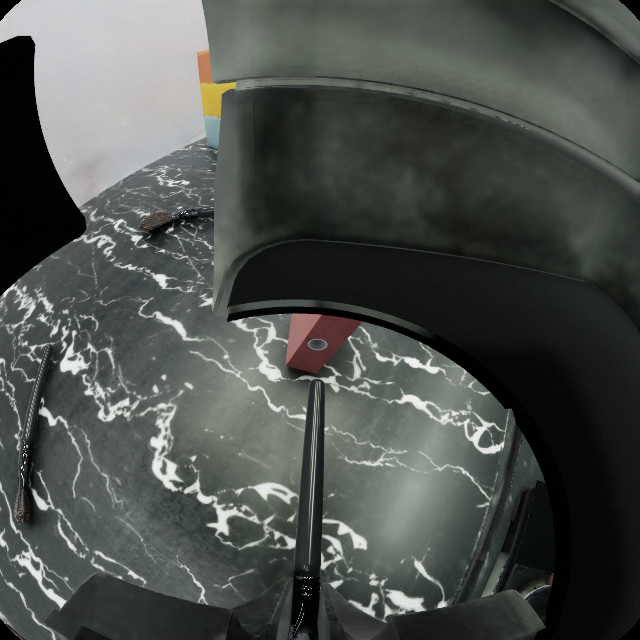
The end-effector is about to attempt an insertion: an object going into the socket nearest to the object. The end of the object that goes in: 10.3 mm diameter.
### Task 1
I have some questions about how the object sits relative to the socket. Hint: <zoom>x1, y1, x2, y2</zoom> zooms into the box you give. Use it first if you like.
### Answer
<zoom>240, 310, 380, 450</zoom>
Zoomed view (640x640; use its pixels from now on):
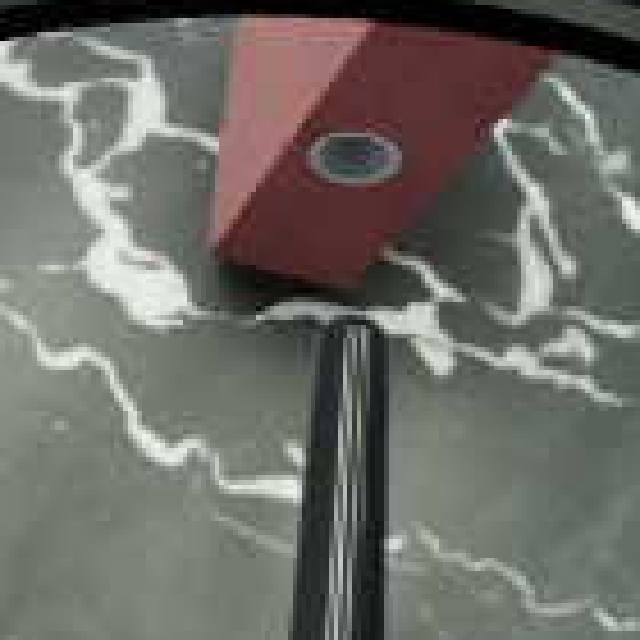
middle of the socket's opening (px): [354, 158]
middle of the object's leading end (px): [353, 319]
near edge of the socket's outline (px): [355, 135]
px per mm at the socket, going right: 7.2
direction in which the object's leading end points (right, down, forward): [0.04, -0.77, 0.63]
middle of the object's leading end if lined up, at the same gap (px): [346, 337]
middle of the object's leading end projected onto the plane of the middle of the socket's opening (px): [361, 137]

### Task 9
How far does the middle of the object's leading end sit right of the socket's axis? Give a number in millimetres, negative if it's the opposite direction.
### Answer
0.7

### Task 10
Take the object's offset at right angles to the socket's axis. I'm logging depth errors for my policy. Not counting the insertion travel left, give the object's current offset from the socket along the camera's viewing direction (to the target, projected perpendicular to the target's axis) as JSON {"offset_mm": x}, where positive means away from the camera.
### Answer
{"offset_mm": -5.0}

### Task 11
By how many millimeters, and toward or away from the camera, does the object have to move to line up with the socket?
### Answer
5.0 mm away from the camera.
